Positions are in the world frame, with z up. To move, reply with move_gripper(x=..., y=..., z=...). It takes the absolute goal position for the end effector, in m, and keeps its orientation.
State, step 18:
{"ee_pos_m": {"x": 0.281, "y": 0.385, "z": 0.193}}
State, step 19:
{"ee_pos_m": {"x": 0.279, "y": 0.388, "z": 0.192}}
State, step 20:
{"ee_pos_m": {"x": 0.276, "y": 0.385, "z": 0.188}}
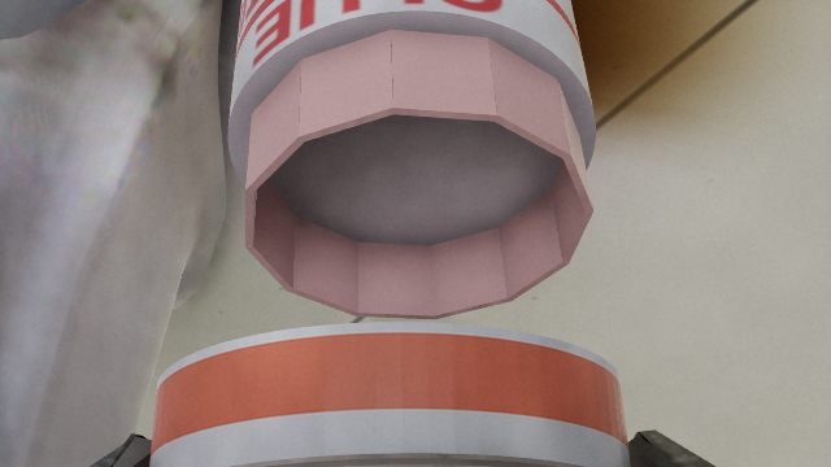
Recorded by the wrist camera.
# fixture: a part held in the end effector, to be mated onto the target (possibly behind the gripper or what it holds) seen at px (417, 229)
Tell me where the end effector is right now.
{"x": 0.276, "y": 0.385, "z": 0.188}

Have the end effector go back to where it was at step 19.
move_gripper(x=0.279, y=0.388, z=0.192)
